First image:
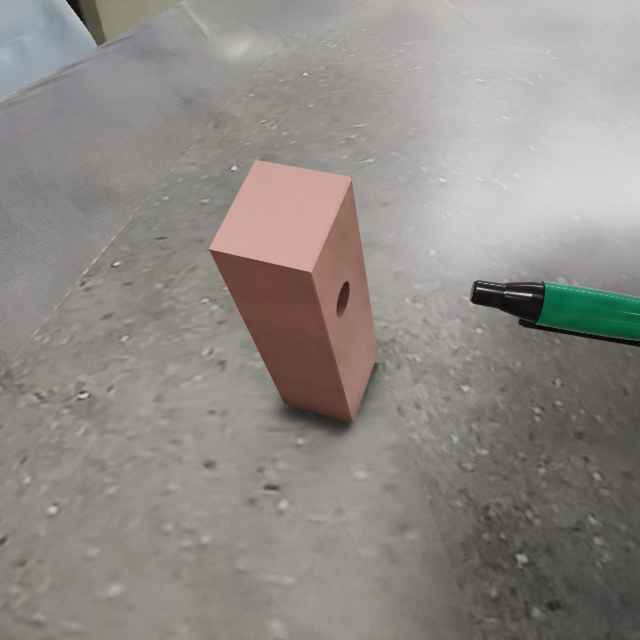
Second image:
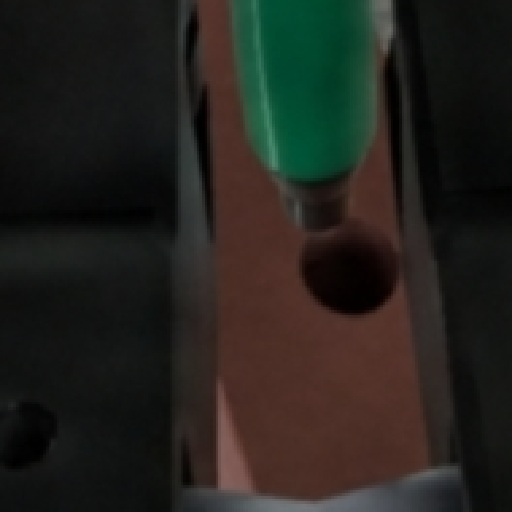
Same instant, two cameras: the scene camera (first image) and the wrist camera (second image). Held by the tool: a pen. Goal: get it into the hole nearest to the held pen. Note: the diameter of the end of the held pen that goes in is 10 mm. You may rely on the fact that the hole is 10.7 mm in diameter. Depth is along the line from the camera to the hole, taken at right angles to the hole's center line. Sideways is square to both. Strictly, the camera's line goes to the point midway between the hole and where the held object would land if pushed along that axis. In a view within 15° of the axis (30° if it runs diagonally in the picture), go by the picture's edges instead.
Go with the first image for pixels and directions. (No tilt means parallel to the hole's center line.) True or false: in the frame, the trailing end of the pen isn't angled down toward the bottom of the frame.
True
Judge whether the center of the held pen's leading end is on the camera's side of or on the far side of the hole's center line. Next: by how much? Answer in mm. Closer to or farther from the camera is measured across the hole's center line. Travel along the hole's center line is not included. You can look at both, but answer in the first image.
far side, 3.1 mm
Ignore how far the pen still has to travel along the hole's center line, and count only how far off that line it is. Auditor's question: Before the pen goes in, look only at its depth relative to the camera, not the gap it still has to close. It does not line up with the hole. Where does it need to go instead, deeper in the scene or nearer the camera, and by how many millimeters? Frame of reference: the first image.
Nearer the camera, 3.1 mm
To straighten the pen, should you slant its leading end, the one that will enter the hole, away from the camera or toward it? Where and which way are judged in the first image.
away
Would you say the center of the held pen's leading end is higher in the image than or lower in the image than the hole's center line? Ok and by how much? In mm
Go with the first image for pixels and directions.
higher, 10.0 mm
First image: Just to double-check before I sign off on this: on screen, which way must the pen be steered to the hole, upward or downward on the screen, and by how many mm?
Downward, 10.0 mm
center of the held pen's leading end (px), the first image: (471, 291)
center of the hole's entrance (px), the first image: (343, 299)
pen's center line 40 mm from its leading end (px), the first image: (624, 316)
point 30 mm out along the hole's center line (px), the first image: (449, 324)
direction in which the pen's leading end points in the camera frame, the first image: [-0.98, -0.17, 0.09]
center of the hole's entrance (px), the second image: (349, 265)
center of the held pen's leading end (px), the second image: (317, 204)
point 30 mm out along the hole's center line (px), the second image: (402, 166)
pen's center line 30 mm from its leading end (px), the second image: (305, 54)
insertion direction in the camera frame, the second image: [-0.12, 0.46, 0.88]
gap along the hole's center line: 33.4 mm
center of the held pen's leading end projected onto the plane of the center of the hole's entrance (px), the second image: (266, 312)
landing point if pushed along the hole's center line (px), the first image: (353, 265)
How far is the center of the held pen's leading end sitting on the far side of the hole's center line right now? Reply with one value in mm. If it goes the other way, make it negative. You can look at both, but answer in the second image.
-8.9
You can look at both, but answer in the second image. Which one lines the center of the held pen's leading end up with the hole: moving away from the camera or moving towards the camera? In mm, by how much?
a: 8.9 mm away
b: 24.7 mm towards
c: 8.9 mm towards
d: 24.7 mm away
a
